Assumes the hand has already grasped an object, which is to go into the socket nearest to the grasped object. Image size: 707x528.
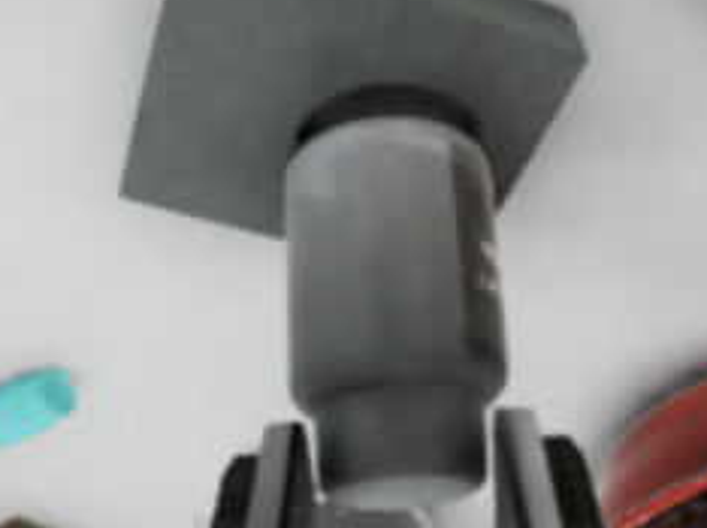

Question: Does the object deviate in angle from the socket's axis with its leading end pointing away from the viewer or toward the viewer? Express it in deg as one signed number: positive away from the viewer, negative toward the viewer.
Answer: -16
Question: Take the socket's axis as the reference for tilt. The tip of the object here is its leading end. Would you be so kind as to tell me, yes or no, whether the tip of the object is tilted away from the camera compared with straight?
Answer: No
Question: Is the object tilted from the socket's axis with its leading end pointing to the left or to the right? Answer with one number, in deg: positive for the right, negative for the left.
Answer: -1
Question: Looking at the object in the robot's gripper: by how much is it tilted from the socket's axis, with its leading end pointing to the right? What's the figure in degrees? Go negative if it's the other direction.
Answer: -1
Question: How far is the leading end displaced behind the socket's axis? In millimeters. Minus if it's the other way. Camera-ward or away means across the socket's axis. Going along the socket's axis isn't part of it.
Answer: -3.3
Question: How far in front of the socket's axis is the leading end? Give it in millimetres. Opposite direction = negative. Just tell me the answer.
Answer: 3.3
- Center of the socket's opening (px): (387, 160)
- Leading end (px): (386, 171)
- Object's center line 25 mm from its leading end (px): (391, 271)
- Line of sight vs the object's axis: 55°
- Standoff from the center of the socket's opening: 7.9 mm
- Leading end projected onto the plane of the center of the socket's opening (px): (385, 149)
